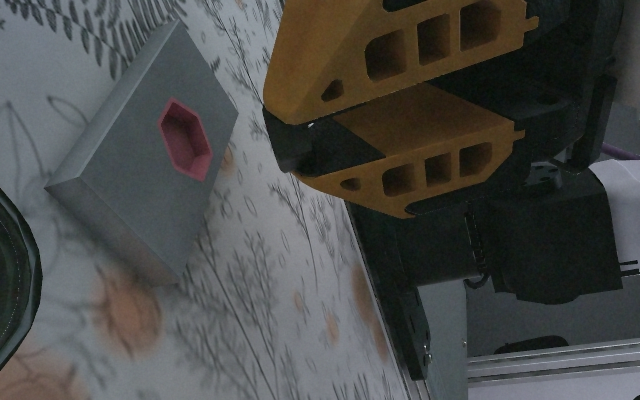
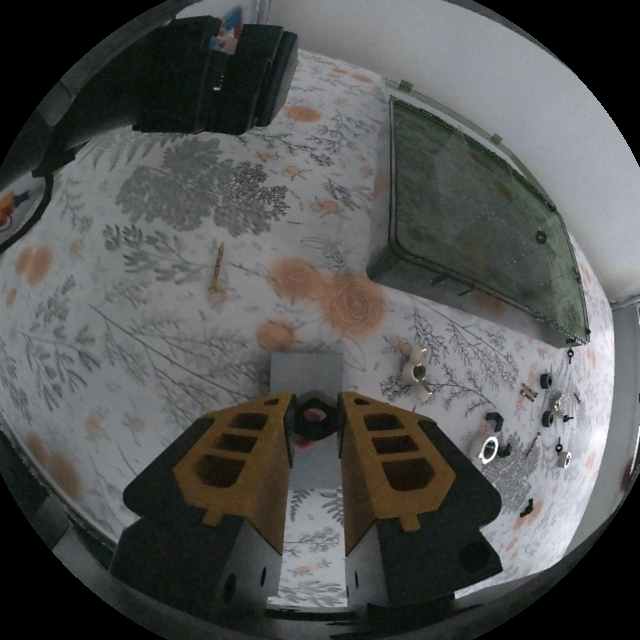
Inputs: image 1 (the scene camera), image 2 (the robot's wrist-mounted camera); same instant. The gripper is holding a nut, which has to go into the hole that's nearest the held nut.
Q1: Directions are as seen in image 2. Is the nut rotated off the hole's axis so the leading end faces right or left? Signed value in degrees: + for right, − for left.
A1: +12
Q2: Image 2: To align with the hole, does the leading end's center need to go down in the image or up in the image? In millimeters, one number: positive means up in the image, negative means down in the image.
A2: -15.4
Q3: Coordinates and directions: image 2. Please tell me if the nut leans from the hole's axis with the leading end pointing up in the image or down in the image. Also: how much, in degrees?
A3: Up, 17 deg
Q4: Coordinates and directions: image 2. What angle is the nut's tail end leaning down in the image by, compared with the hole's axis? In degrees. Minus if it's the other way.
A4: +17
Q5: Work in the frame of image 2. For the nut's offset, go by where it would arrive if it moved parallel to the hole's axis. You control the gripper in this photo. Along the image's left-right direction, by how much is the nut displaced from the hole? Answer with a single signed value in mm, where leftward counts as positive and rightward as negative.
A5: -0.8 mm
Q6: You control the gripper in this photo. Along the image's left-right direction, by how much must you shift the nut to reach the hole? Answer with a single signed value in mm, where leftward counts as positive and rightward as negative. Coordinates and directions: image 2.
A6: +0.8 mm
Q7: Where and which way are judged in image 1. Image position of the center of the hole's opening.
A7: (187, 140)
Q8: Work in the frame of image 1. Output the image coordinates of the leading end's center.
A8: (271, 139)
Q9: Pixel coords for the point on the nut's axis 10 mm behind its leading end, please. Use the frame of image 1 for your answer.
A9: (306, 129)
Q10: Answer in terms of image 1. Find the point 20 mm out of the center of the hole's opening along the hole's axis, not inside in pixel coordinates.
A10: (241, 122)
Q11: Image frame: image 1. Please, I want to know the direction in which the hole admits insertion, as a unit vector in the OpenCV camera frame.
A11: [-0.92, 0.23, 0.33]
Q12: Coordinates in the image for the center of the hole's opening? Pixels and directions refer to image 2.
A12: (302, 428)
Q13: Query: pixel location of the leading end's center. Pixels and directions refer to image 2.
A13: (315, 409)
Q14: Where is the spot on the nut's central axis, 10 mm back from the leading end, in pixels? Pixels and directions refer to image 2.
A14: (314, 420)
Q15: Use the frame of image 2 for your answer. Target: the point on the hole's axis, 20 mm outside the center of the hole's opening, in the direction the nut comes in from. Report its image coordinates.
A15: (308, 437)
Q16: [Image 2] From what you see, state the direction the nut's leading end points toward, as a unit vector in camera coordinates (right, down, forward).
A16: [0.01, -0.08, 1.00]
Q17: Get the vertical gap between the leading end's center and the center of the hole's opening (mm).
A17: 33.4 mm
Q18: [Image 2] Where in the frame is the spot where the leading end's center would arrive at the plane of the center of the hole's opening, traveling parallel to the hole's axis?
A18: (303, 401)
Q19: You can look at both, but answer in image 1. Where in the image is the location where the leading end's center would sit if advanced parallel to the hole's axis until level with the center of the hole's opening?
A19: (171, 170)
